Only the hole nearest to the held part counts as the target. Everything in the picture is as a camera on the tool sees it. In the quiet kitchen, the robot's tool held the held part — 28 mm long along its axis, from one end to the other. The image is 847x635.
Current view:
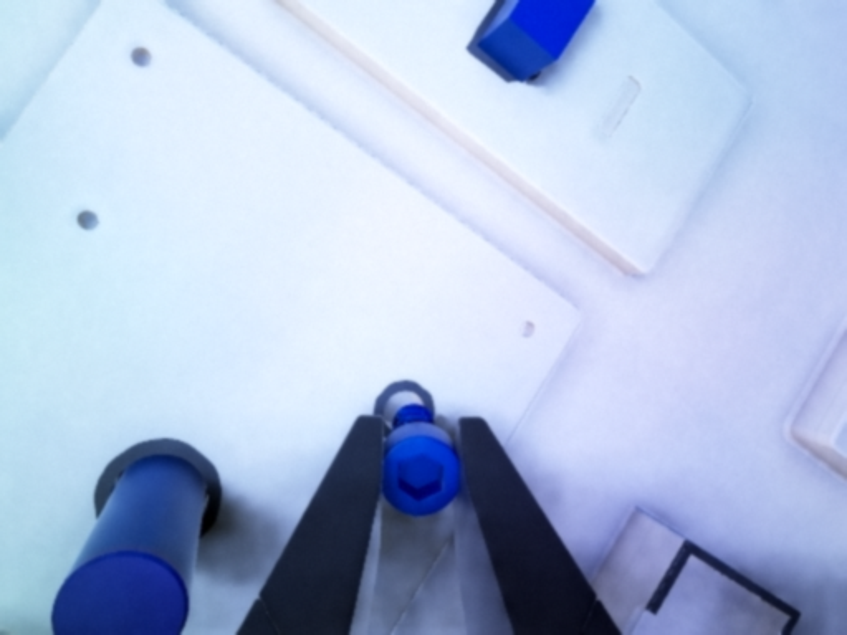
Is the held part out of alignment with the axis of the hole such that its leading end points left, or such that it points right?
right

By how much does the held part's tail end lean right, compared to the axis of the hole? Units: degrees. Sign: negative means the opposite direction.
-12.9

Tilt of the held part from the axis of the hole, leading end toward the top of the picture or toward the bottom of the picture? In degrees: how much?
up, 1.9°

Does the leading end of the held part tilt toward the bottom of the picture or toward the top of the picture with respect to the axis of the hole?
up
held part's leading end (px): (413, 423)
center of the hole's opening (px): (404, 412)
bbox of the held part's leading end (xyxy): [392, 402, 434, 443]
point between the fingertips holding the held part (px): (412, 435)
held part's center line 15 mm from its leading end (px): (416, 448)
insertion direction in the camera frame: [-0.28, -0.08, 0.96]
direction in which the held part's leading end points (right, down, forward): [-0.05, -0.12, 0.99]
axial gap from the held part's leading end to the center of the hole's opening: 8.0 mm
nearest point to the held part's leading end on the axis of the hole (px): (414, 421)
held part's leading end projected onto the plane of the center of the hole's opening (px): (403, 413)
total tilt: 13.1°
